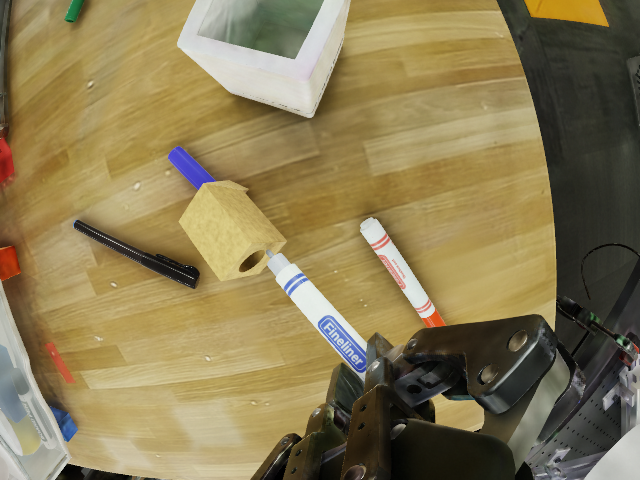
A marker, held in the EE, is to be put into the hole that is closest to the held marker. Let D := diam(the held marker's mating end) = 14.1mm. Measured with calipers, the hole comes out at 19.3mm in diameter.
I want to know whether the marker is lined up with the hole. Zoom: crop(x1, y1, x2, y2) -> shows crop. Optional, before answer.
crop(180, 180, 330, 330)
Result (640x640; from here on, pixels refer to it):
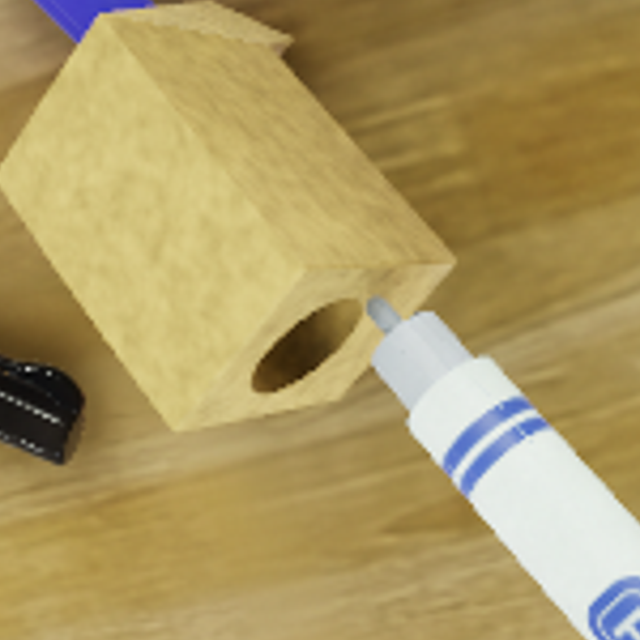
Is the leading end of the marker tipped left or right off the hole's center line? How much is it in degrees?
right, 1 degree
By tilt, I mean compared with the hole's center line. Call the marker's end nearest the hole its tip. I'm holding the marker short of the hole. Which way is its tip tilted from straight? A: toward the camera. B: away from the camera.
B
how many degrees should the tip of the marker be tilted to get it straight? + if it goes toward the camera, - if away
+5°
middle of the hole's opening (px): (307, 346)
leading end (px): (370, 299)
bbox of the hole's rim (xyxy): [250, 297, 362, 394]
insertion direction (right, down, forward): [-0.66, -0.71, 0.25]
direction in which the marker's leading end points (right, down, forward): [-0.65, -0.68, 0.33]
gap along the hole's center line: 1 mm
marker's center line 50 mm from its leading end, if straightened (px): (615, 579)
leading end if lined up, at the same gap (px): (311, 351)
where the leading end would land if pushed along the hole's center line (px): (366, 294)
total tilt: 5 degrees
